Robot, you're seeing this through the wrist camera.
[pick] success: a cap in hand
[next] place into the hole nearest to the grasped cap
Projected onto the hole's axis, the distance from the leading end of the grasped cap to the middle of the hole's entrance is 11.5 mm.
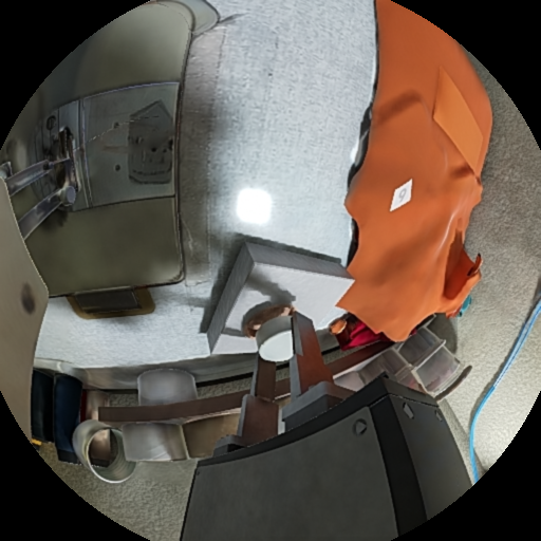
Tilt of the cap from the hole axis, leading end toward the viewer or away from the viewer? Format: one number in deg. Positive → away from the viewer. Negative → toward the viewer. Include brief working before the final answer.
If it were straight, the cap would be seen about 62° from end-on
It's seen about 54° from end-on
Its back end leans 62 - 54 = 8° toward the viewer, so its leading end points away from the viewer
=> 8

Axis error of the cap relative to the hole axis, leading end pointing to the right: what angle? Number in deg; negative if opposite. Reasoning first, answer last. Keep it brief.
Leading end at [280, 332]
10 mm back along its center line: [283, 341]
If it were straight, that would be at [284, 342]
The difference has a component of 1.0 px to the left
At about 1.27 px/mm, that's 1.0 / 1.27 = 0.8 mm
Its back end leans asin(0.8 / 10) = 5° that way, so its leading end points to the right
=> 5
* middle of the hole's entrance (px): [271, 323]
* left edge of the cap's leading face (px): [256, 340]
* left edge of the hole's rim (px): [248, 333]
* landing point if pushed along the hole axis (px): [275, 321]
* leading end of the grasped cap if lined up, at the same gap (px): [276, 334]
